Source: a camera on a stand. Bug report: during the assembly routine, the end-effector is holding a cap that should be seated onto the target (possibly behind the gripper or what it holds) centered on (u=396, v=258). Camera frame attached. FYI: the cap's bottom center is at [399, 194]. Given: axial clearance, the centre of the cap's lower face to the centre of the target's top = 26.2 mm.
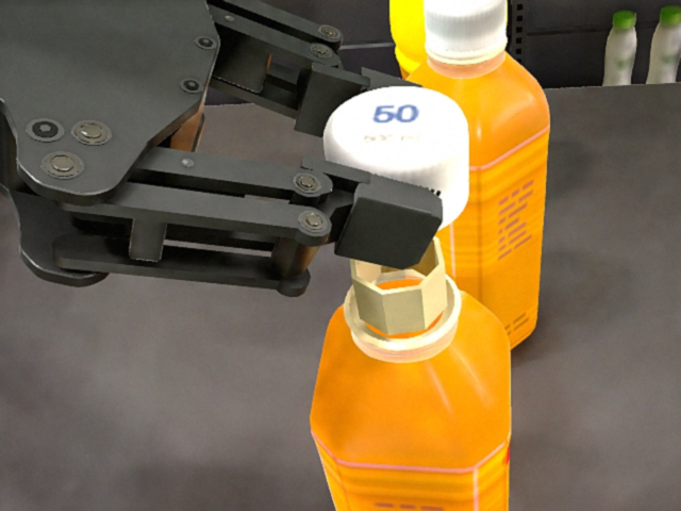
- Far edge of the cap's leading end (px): [394, 153]
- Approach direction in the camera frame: [0.14, 0.70, 0.70]
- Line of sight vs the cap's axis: 50°
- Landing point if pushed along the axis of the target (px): [408, 269]
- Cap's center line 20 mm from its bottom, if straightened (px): [392, 125]

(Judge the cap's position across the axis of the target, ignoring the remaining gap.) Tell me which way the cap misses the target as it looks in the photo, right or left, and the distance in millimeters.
Right, 3 millimeters

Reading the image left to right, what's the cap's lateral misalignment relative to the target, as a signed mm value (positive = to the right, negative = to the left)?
+3 mm

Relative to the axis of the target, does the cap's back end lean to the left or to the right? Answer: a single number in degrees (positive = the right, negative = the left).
1

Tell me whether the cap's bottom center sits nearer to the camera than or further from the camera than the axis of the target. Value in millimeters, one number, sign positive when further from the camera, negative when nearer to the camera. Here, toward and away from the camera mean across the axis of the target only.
-5
